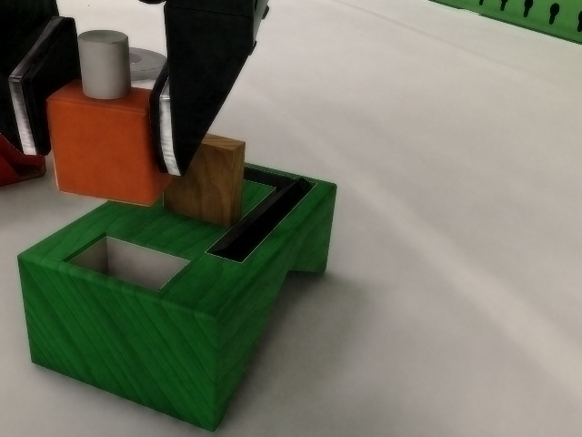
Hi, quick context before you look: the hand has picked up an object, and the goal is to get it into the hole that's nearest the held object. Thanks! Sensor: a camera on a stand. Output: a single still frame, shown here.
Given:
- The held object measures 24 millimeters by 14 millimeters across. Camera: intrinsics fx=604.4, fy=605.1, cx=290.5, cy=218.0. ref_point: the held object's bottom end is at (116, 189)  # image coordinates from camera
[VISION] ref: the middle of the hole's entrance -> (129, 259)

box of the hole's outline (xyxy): [64, 232, 192, 290]
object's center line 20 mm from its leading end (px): (109, 109)
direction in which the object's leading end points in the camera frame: [-0.08, 0.85, 0.53]
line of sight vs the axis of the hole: 59 deg
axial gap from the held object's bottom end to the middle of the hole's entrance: 19.7 mm
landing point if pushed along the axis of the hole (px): (119, 261)
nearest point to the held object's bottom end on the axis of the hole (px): (126, 188)
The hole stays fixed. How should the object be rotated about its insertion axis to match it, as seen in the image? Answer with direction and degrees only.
clockwise 12 degrees
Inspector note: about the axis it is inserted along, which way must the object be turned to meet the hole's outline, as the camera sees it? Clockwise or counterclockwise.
clockwise
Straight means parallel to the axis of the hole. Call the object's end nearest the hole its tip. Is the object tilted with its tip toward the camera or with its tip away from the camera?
It's tilted 4° with its tip away from the camera.
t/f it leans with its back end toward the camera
true
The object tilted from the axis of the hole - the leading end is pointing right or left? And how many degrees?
2 deg right
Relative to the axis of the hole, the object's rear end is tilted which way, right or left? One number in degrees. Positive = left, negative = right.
+2
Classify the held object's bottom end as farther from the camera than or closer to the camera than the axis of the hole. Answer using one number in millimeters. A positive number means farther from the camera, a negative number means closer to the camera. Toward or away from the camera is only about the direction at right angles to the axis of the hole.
-0.6
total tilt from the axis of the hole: 5 deg
